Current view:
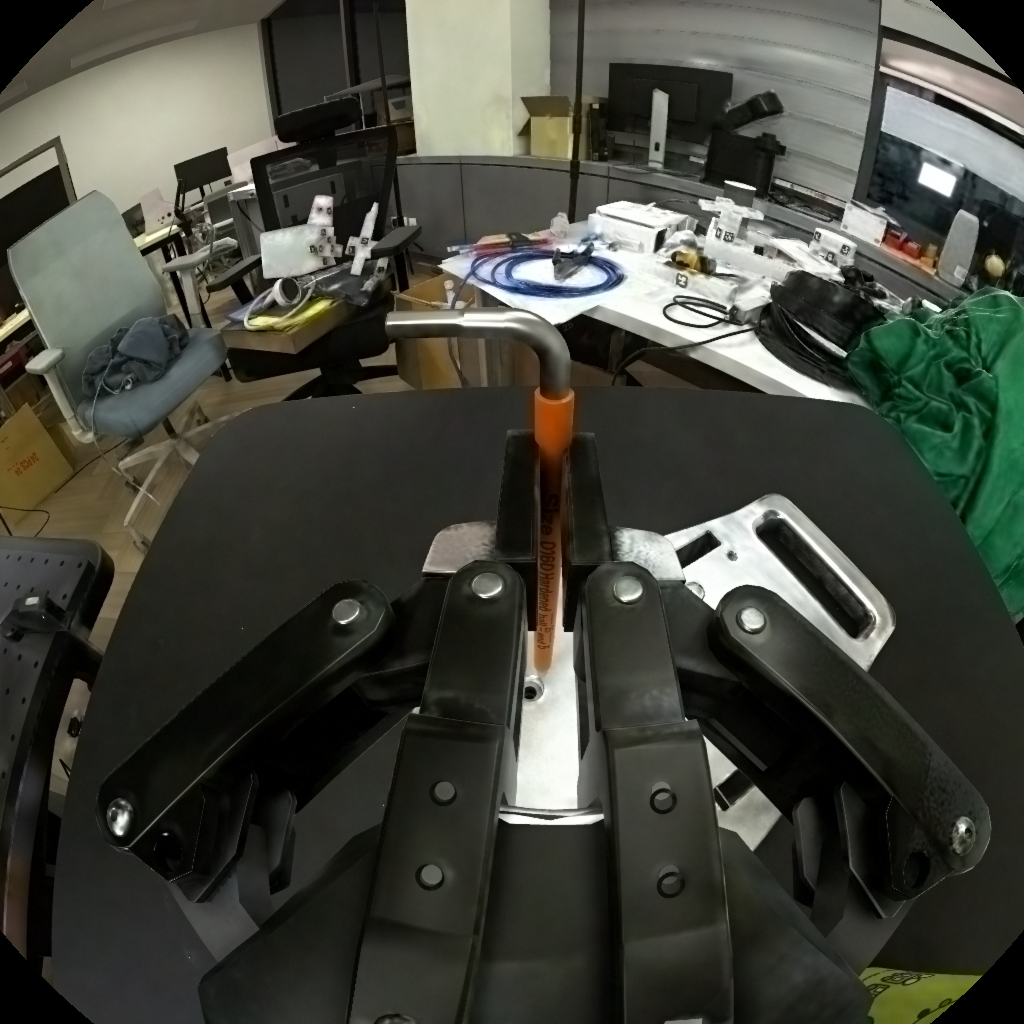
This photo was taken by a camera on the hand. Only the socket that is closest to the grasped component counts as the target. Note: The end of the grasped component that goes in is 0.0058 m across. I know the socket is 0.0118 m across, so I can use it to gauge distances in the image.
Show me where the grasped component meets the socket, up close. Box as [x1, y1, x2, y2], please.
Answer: [490, 630, 590, 730]
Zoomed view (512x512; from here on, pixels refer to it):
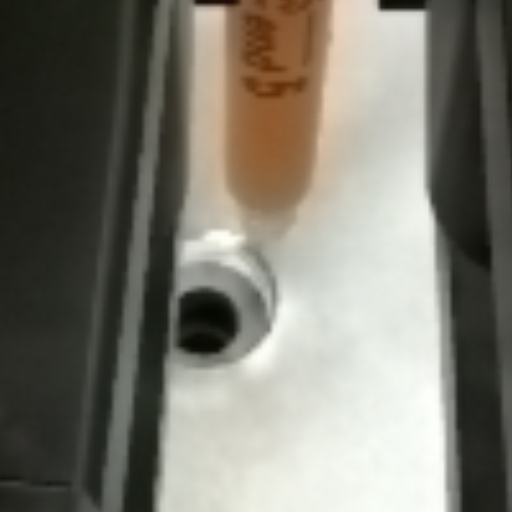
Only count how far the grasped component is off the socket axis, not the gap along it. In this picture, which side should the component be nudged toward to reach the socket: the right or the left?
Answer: It should be nudged toward the left.
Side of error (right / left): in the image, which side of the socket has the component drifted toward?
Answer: Right
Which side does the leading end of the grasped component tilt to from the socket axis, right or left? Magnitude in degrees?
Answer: Right, 1 deg
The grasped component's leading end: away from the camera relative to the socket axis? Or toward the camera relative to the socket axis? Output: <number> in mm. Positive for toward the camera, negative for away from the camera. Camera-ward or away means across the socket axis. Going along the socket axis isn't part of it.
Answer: -4.6
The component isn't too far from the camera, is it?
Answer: Yes, it is.
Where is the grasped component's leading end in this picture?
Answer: (265, 221)
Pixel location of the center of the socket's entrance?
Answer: (204, 298)
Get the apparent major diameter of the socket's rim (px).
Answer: 135 px
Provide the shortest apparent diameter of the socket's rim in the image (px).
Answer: 124 px
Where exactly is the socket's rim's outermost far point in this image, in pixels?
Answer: (210, 236)
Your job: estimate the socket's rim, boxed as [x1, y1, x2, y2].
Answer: [137, 237, 271, 361]
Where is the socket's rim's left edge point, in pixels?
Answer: (137, 293)
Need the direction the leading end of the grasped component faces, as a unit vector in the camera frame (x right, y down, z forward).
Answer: [0.04, 0.66, 0.75]
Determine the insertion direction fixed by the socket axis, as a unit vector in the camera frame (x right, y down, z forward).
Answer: [0.02, 0.66, 0.75]
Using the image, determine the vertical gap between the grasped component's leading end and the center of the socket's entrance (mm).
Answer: 8.6 mm
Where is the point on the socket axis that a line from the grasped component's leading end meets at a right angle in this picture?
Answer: (206, 266)
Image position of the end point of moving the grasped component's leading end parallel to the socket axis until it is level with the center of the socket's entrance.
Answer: (261, 254)
